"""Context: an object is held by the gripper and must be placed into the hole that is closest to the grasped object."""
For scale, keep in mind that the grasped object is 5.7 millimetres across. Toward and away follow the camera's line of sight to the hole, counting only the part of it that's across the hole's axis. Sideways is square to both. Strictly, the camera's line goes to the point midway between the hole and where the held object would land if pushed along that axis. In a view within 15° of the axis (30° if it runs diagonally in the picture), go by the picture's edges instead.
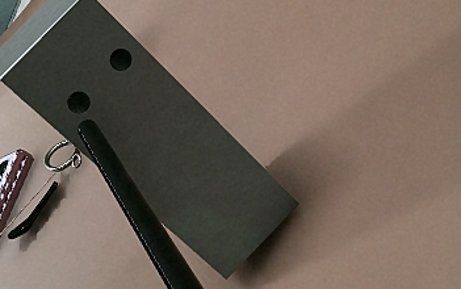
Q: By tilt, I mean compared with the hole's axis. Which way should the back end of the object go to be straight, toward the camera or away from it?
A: Toward the camera, by 6°.
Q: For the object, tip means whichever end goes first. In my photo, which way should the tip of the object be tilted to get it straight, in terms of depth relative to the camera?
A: Away from the camera
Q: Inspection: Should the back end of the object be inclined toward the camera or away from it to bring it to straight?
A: The back end should be inclined 6° toward the camera.
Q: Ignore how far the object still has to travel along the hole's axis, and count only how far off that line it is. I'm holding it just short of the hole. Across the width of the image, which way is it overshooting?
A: To the left.
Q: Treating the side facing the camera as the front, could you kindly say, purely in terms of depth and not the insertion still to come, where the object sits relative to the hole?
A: Behind it
